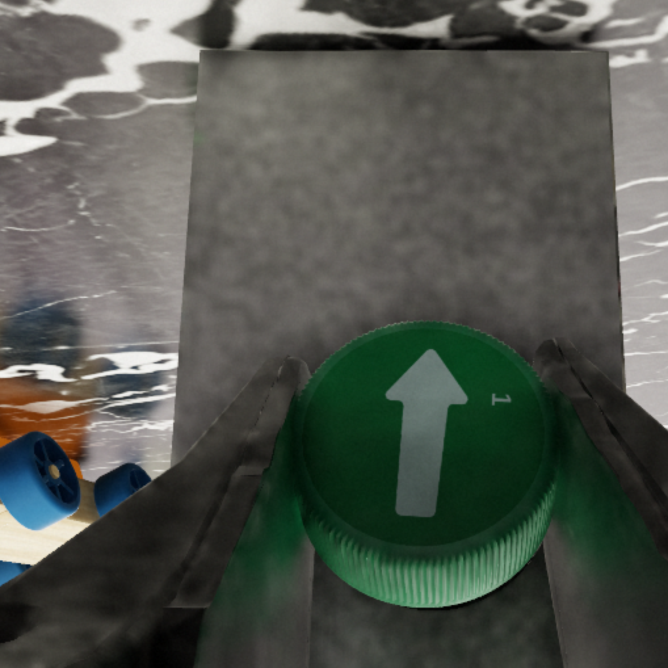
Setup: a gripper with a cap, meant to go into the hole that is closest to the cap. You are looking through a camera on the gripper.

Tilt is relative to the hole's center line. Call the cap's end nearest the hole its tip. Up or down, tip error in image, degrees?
Down 15.2°
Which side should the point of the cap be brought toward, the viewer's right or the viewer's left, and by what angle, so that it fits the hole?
The viewer's left, 1.7°
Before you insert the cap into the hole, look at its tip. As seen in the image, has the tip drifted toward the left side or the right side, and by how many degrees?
The right side, 1.7 degrees
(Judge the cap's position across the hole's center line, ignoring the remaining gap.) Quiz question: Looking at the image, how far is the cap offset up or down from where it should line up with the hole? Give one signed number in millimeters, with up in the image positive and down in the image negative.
-3.2 mm
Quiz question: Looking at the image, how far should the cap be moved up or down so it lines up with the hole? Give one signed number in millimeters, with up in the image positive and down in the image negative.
+3.2 mm
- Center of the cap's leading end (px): [426, 482]
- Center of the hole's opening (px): [433, 486]
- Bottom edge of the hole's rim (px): [433, 610]
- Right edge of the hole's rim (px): [553, 486]
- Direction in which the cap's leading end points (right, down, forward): [0.02, 0.56, 0.83]
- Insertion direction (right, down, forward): [0.00, 0.32, 0.95]
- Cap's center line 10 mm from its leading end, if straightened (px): [426, 467]
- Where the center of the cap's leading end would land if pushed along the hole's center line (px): [427, 510]
